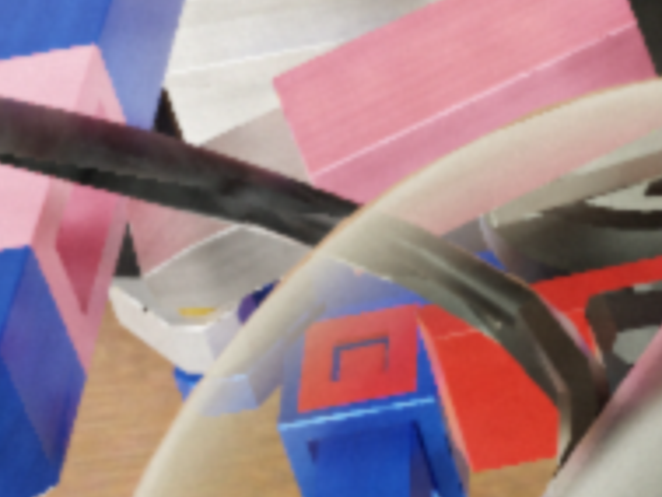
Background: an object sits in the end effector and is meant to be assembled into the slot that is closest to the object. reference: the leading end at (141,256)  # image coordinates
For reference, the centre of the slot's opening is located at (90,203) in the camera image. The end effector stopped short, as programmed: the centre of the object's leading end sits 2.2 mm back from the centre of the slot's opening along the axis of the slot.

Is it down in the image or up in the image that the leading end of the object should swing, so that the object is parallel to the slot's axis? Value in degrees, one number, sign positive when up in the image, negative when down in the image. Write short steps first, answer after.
Leading end at (141,256)
30 mm back along its center line: (515,78)
If it were straight, that would be at (547,181)
The difference has a component of 108.0 px up in the image
At about 13.62 px/mm, that's 108.0 / 13.62 = 7.9 mm
Its tail end leans asin(7.9 / 30) = 15° that way, so its leading end points down in the image
Answer: 15

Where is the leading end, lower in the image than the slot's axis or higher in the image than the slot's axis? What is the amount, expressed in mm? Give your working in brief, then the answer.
Leading end at (141,256), slot at (90,203)
Gap along the axis ≈ 2.2 mm
Pushed straight in, it lands at (112,261)
Its miss has a component of 61.2 px down in the image
Scale that way ≈ 14.03 px/mm
Offset = 61.2 / 14.03 = 4.4 mm
Answer: lower, 4.4 mm

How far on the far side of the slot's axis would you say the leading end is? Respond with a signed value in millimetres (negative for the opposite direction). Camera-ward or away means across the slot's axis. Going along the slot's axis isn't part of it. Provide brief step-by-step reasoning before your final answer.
Leading end at (141,256), slot at (90,203)
Gap along the axis ≈ 2.2 mm
Pushed straight in, it lands at (112,261)
Its miss has a component of 13.7 px farther from the camera
Scale that way ≈ 4.48 px/mm
Offset = 13.7 / 4.48 = 3.1 mm
Answer: 3.1

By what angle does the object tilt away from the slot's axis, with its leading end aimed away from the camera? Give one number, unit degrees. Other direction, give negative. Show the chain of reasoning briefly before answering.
If it were straight, the object would be seen about 73° from end-on
It's seen about 83° from end-on
Its tail end leans 83 - 73 = 10° farther from the camera, so its leading end points closer to the camera
Answer: -10
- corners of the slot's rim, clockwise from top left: (95,99), (122,169), (84,316), (53,242)
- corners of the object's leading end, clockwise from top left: (119,195), (143,237), (164,320), (139,276)
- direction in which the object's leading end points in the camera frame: [-0.89, 0.41, -0.19]
